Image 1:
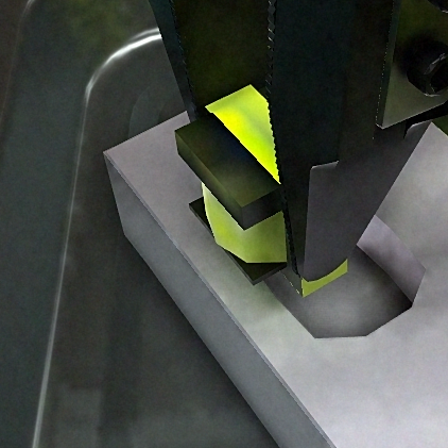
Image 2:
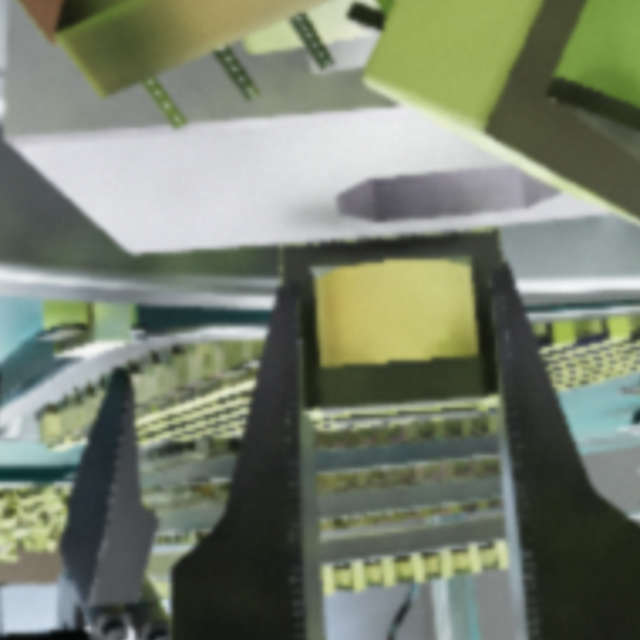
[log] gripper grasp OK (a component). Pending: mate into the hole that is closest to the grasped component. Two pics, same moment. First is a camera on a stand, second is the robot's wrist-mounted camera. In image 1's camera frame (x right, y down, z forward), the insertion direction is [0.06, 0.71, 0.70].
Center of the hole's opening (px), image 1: (334, 261)
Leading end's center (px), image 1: (276, 229)
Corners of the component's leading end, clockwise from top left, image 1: (210, 190), (252, 168), (347, 271), (303, 297)
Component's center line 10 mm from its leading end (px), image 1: (272, 182)
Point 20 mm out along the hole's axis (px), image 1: (331, 168)
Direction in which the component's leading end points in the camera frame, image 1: [0.05, 0.72, 0.69]
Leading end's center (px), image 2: (391, 245)
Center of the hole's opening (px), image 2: (452, 195)
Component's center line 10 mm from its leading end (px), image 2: (397, 331)
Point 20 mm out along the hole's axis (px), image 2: (470, 375)
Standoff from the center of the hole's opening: 4 mm
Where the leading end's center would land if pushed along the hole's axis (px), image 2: (388, 211)
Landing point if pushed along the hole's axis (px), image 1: (277, 246)
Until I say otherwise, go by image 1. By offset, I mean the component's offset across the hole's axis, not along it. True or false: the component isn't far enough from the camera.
False
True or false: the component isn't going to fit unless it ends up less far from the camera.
True
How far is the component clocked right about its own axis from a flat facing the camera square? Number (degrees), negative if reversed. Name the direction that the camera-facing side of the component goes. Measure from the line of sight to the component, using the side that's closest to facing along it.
31
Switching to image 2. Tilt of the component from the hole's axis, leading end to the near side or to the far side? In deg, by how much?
1 degree to the far side
